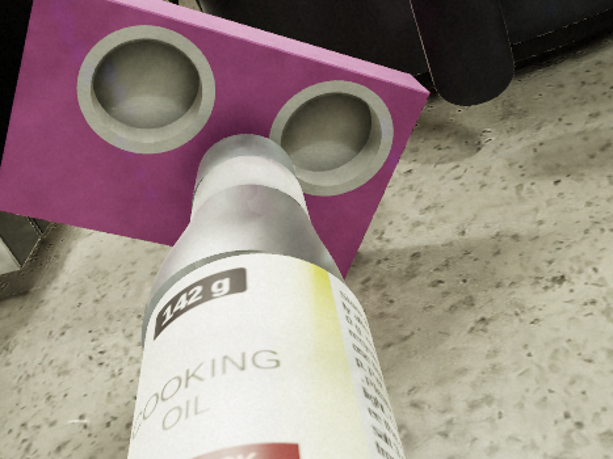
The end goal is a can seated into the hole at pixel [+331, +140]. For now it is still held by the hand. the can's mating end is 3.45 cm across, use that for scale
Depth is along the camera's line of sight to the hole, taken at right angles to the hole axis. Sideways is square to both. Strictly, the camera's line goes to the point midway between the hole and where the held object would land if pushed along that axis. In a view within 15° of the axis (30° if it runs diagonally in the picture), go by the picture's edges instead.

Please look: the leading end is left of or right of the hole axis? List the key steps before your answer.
Leading end at (245, 176), hole at (331, 140)
Gap along the axis ≈ 9.4 mm
Pushed straight in, it lands at (242, 164)
Its miss has a component of 91.1 px left
Scale that way ≈ 2.81 px/mm
Offset = 91.1 / 2.81 = 32.4 mm
=> Left
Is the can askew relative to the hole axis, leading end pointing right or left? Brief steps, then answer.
Leading end at (245, 176)
50 mm back along its center line: (250, 254)
If it were straight, that would be at (270, 253)
The difference has a component of 18.8 px left
At about 3.49 px/mm, that's 18.8 / 3.49 = 5.4 mm
Its rear end leans asin(5.4 / 50) = 6° that way, so its leading end points right
=> Right
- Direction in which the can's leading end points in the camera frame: [-0.02, -0.48, 0.88]
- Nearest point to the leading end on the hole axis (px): (338, 151)
